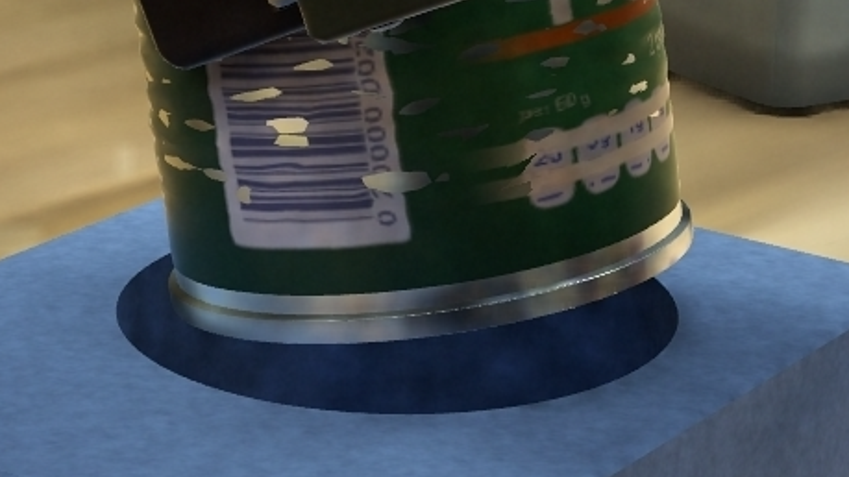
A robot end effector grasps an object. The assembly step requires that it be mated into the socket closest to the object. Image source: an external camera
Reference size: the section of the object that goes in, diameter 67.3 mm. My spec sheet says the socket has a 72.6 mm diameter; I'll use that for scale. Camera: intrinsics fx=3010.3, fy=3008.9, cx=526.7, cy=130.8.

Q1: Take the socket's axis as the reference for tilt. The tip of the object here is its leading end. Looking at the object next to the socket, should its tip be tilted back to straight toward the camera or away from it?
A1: Its tip should be tilted back away from the camera.

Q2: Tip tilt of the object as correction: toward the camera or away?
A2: As correction, the tip should be tilted 5.3° away from the camera.

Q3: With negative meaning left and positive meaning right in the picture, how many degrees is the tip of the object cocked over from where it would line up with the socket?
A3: 8.4°

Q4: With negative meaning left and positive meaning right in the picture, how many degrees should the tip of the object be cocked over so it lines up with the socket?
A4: -8.4°

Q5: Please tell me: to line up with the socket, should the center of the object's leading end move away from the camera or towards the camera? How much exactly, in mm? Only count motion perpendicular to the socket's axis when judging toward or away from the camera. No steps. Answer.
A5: away, 2.3 mm

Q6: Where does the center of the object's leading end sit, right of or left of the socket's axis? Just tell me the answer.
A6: right

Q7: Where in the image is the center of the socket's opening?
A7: (398, 305)

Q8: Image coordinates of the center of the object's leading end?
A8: (432, 265)

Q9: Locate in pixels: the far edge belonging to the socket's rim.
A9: (401, 215)

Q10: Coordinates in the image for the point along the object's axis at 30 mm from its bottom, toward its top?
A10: (402, 37)

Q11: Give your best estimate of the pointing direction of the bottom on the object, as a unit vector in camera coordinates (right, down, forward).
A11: [0.12, 0.97, 0.21]

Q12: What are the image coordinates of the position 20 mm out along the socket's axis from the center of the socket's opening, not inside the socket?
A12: (400, 159)

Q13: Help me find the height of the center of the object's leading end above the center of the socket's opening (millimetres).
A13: 6.5 mm

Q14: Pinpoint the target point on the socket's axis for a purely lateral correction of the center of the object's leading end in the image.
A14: (399, 258)

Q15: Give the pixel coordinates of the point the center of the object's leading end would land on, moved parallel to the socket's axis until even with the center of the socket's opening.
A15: (431, 312)

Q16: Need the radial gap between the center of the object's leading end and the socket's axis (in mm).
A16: 4.9 mm
